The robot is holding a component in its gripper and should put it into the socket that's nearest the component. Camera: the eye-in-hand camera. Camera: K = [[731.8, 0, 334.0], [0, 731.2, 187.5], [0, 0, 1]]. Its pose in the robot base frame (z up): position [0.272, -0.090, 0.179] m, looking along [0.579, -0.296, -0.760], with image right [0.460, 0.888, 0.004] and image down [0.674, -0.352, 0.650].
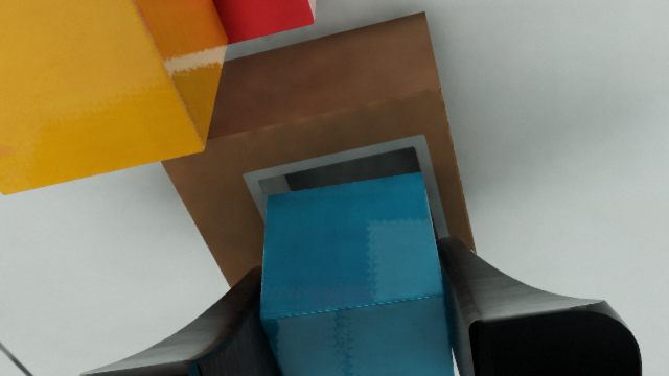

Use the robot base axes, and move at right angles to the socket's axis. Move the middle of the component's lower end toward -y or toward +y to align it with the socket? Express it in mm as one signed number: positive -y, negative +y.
-1

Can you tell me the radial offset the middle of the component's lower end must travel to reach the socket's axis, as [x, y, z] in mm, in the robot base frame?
[-3.2, 1.4, 0.0]

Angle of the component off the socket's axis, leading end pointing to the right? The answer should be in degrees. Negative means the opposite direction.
-1.5

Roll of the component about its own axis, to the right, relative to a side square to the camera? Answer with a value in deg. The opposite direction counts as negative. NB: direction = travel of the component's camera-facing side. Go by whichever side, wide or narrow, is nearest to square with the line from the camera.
-6.0

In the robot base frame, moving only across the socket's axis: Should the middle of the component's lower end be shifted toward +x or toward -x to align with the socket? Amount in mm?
3 mm -x

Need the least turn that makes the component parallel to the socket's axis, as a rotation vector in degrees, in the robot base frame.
[1, -2, 0]

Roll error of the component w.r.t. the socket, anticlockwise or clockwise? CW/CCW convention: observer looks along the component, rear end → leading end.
clockwise

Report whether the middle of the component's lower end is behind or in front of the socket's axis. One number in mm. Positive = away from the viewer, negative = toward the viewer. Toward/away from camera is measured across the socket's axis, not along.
+4

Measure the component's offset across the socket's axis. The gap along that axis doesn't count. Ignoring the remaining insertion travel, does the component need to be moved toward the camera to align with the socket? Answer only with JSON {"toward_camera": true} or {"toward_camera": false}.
{"toward_camera": true}

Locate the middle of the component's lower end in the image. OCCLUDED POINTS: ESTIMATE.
(355, 237)

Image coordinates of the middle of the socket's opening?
(354, 220)

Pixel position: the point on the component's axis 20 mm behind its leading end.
(360, 295)

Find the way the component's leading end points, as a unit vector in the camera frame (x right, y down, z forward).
[-0.03, -0.66, 0.75]

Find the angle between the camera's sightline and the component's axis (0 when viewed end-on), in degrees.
45.5

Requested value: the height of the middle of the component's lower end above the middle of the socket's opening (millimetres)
3

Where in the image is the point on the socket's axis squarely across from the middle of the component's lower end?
(354, 227)

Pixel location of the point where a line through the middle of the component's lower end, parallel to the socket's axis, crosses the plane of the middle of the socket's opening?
(355, 230)
